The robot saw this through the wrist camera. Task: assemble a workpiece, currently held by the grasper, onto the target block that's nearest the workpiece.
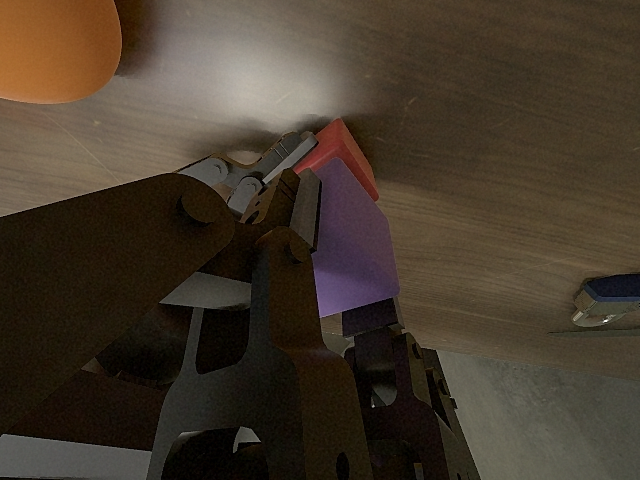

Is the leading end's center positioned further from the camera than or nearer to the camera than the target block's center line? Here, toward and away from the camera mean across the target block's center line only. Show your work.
Leading end at (328, 211), target block at (330, 193)
Gap along the axis ≈ 21.5 mm
Pushed straight on, it lands at (329, 188)
Its miss has a component of 4.2 px nearer to the camera
Scale that way ≈ 1.61 px/mm
Offset = 4.2 / 1.61 = 2.6 mm
So: Nearer

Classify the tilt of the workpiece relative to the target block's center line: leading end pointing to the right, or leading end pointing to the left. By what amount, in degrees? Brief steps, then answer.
Leading end at (328, 211)
30 mm back along its center line: (323, 260)
If it were straight, that would be at (327, 257)
The difference has a component of 3.8 px to the left
At about 2.63 px/mm, that's 3.8 / 2.63 = 1.4 mm
Its rear end leans asin(1.4 / 30) = 3° that way, so its leading end points to the right
So: 3 degrees right

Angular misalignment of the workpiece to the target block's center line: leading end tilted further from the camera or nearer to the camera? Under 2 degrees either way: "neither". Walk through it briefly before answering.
If it were straight, the workpiece would be seen about 35° from end-on
It's seen about 39° from end-on
Its rear end leans 39 - 35 = 4° further from the camera, so its leading end points nearer to the camera
So: Nearer

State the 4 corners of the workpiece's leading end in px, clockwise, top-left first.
(268, 203), (337, 153), (389, 219), (323, 251)

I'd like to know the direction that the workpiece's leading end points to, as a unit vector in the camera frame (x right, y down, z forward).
[0.09, -0.71, 0.69]

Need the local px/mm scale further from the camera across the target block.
1.6

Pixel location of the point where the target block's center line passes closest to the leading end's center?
(330, 216)
